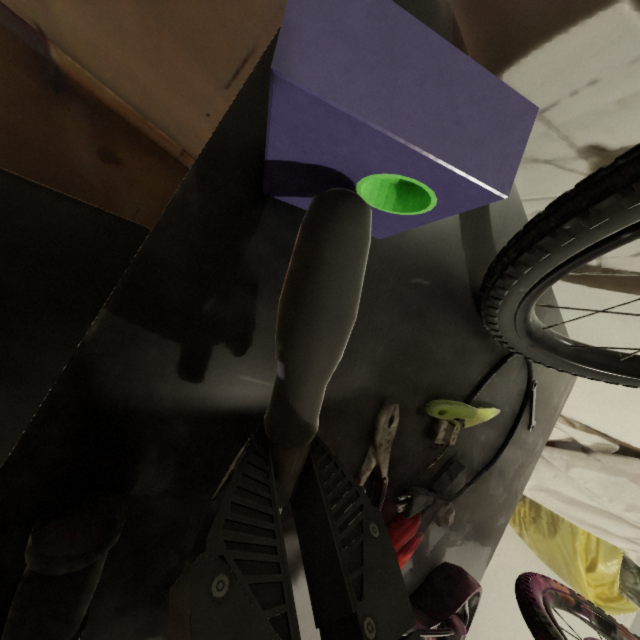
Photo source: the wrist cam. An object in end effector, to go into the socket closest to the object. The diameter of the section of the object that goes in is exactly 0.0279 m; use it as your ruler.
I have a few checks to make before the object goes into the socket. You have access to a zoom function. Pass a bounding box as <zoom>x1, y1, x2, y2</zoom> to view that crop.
<zoom>180, 60, 510, 390</zoom>
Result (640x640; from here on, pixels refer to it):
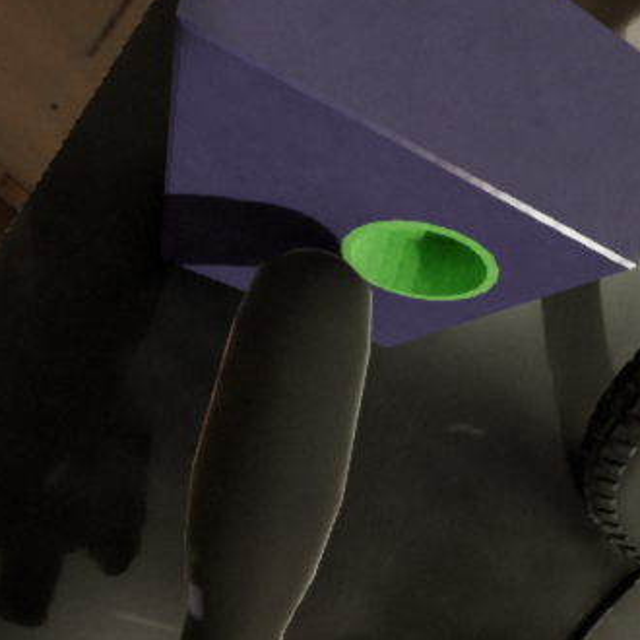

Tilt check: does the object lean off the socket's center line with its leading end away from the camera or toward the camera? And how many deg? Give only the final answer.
0.2° toward

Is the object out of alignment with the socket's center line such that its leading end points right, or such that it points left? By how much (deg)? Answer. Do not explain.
1.4° left

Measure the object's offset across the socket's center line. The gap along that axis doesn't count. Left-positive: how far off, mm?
19.5 mm

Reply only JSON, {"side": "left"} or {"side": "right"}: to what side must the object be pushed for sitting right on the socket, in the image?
{"side": "right"}
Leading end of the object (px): [321, 263]
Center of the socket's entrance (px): [416, 265]
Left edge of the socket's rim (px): [350, 248]
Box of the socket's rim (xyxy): [350, 227, 486, 296]
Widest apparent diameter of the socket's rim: 138 px
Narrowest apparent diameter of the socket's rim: 65 px
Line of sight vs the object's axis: 67.7°
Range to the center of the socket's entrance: 11.6 cm
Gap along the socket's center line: 5.0 mm
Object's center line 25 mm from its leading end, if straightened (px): [287, 378]
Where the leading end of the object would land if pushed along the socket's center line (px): [328, 239]
